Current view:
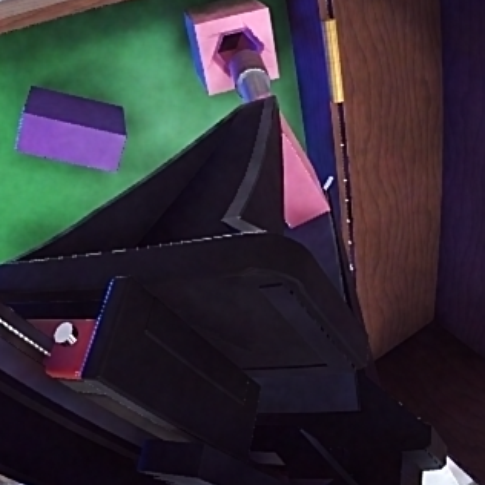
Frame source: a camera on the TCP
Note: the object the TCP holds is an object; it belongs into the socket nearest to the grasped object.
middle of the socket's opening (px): [238, 52]
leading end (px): [246, 64]
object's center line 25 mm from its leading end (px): [260, 103]
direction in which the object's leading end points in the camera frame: [-0.14, -0.54, 0.83]
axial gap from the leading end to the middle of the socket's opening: 5.4 mm
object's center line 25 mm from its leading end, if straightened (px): [267, 90]
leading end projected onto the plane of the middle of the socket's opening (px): [242, 59]
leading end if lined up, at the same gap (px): [241, 56]
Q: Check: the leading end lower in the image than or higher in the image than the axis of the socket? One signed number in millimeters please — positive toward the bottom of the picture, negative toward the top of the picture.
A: 2.7
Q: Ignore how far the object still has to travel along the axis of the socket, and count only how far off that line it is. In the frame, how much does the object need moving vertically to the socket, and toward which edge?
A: 2.7 mm, toward the top edge
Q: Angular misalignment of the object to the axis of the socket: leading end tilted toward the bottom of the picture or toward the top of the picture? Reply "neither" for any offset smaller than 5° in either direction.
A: up
